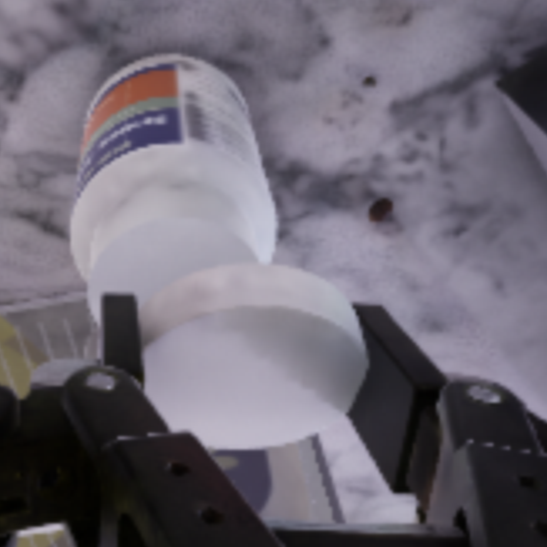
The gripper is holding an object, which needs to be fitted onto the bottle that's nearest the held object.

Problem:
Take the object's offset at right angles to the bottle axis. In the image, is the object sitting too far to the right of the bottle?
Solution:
Yes
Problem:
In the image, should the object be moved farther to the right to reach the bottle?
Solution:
No
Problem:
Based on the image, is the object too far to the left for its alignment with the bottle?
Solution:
No
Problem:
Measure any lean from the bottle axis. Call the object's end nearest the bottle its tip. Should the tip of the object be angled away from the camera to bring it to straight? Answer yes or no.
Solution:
yes
